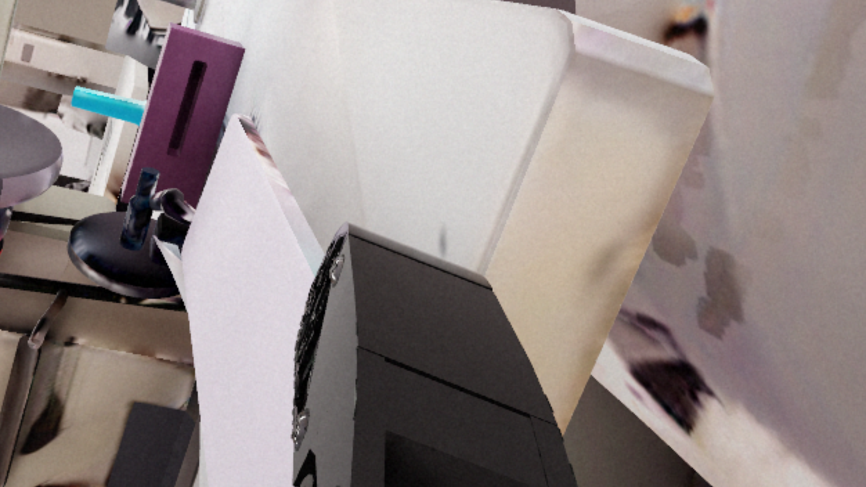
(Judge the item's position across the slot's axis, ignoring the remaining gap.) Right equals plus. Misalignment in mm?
4.5 mm

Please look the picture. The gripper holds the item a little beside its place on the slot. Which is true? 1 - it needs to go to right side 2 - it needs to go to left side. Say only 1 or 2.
2

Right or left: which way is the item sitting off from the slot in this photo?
right

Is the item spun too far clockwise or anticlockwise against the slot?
clockwise

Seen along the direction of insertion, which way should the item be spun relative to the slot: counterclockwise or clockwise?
It should be spun counterclockwise.

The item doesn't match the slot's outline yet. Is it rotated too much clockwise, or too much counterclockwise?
It's rotated too much clockwise.

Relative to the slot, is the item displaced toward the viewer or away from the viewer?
Toward the viewer

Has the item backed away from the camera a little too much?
No

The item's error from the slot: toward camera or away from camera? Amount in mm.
Toward camera, 11.4 mm.

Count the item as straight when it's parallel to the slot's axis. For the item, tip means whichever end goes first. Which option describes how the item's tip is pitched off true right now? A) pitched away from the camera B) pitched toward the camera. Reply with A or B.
B

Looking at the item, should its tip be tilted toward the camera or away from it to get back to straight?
away

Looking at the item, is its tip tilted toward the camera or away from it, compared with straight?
toward
